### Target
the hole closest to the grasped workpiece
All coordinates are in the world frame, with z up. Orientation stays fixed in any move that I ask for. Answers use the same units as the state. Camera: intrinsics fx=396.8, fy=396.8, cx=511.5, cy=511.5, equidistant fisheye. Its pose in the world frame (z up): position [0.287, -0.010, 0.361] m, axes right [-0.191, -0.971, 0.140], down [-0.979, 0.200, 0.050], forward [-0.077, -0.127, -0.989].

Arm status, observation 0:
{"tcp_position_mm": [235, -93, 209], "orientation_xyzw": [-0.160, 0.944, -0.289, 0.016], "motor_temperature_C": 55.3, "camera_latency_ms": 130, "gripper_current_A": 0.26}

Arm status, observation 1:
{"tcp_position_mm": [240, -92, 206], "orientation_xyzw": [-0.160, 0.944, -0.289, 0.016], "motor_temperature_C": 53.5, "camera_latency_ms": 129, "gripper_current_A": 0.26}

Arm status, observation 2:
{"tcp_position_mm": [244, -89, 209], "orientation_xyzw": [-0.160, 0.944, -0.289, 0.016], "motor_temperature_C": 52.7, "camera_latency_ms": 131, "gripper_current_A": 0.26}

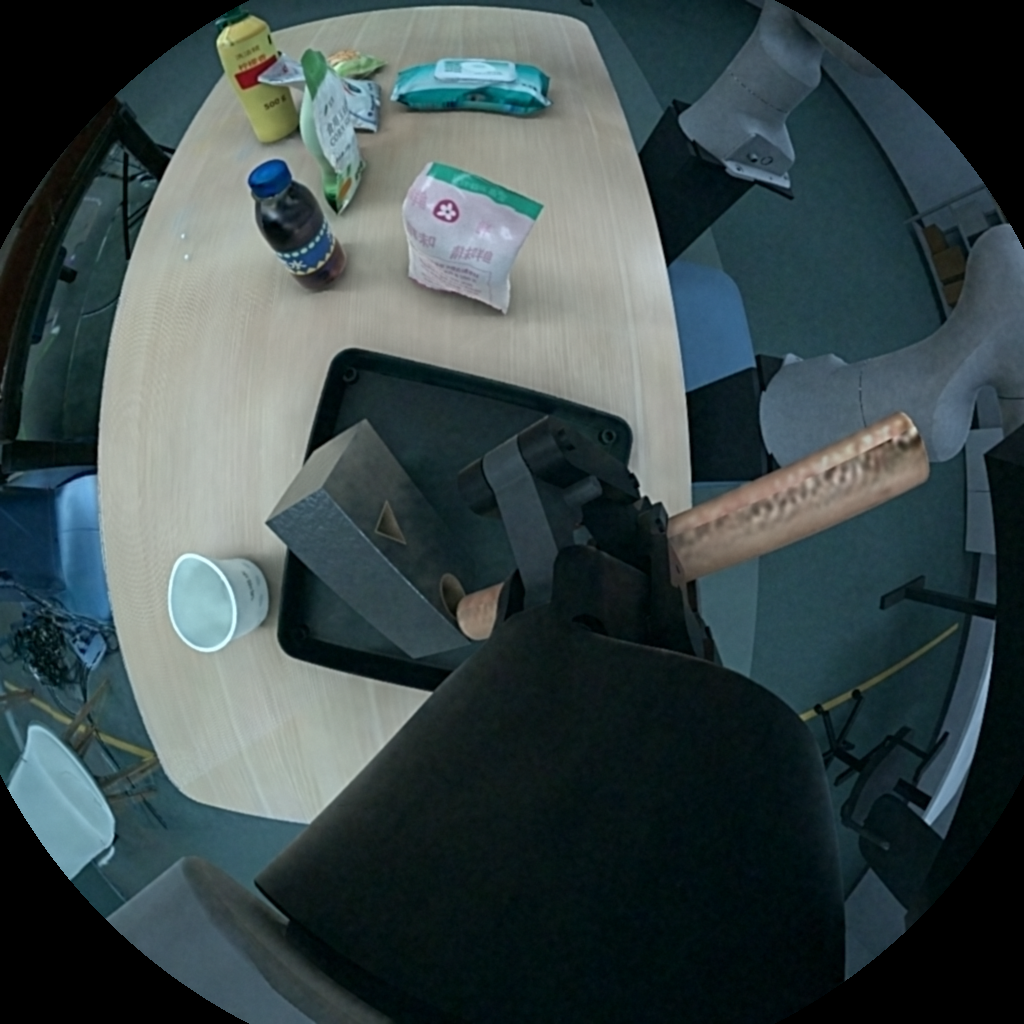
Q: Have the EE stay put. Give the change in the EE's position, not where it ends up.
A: [0, 0, 0]

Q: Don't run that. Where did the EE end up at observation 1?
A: [240, -92, 206]
